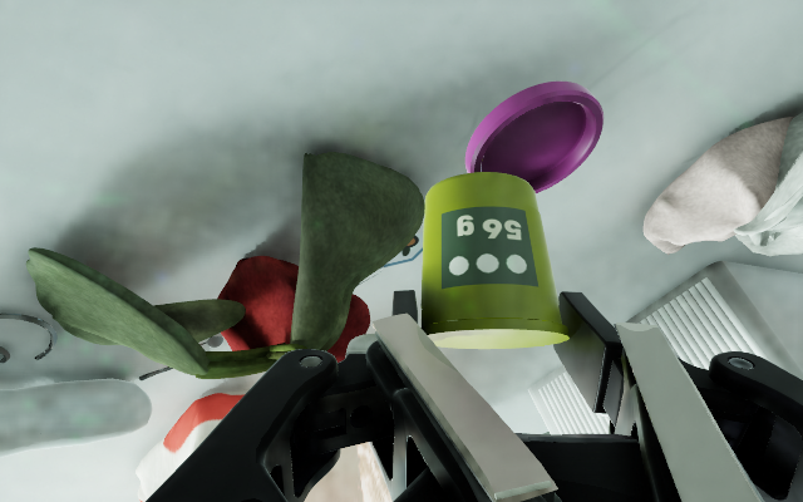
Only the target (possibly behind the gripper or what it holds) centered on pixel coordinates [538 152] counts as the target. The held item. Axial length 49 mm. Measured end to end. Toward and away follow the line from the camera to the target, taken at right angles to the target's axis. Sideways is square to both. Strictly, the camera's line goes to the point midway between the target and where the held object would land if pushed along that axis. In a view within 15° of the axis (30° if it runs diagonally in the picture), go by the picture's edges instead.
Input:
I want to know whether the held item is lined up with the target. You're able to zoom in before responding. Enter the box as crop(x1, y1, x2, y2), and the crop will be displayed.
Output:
crop(300, 30, 770, 500)
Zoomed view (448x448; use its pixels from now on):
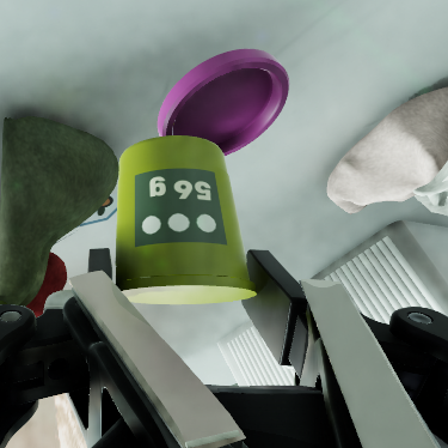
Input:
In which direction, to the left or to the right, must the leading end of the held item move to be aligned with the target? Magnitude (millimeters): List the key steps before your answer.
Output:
Leading end at (170, 157), target at (226, 116)
Gap along the axis ≈ 9.6 mm
Pushed straight in, it lands at (161, 138)
Its miss has a component of 68.1 px to the left
Scale that way ≈ 2.79 px/mm
Offset = 68.1 / 2.79 = 24.4 mm
Answer: Right, 24.4 mm
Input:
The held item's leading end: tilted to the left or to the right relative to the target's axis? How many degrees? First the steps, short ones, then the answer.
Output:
Leading end at (170, 157)
30 mm back along its center line: (174, 239)
If it were straight, that would be at (204, 225)
The difference has a component of 34.8 px to the left
At about 3.02 px/mm, that's 34.8 / 3.02 = 11.5 mm
Its back end leans asin(11.5 / 30) = 23° that way, so its leading end points to the right
Answer: Right, 23°
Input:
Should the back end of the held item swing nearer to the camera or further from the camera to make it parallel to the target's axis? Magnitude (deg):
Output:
Nearer, 8°
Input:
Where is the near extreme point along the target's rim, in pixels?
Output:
(211, 81)
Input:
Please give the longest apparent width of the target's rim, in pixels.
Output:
119 px
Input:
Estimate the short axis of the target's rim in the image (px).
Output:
67 px
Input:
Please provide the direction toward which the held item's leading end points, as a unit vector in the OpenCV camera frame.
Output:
[0.01, -0.95, 0.30]
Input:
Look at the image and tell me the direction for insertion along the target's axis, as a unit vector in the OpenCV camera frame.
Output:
[-0.28, -0.79, 0.55]
